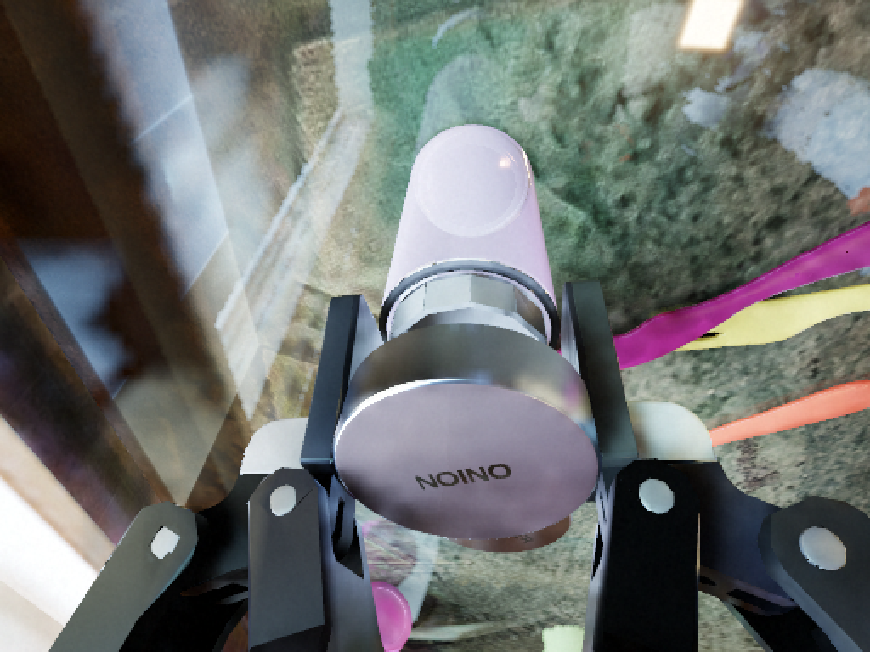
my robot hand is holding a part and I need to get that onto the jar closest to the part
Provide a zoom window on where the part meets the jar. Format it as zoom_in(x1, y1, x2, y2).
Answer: zoom_in(240, 90, 620, 470)
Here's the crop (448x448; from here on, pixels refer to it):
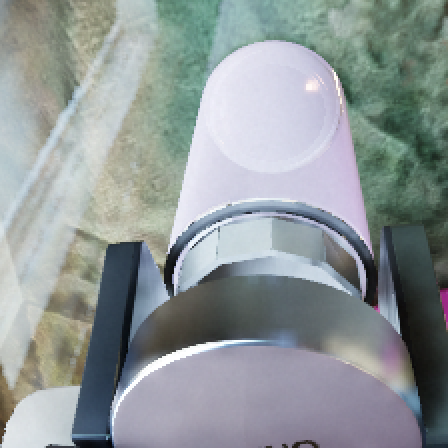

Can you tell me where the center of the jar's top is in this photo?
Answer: (268, 325)

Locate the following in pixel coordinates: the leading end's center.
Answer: (266, 382)

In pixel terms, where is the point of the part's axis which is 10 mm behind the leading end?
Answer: (264, 437)

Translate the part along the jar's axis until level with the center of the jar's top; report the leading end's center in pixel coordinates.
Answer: (268, 290)

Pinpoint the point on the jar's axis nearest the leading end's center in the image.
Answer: (266, 417)

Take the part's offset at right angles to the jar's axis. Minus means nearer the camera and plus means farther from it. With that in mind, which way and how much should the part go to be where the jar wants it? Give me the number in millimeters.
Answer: +9 mm

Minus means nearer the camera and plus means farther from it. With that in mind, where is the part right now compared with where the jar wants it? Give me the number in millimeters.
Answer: -9 mm

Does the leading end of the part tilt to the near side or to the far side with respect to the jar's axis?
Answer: far side
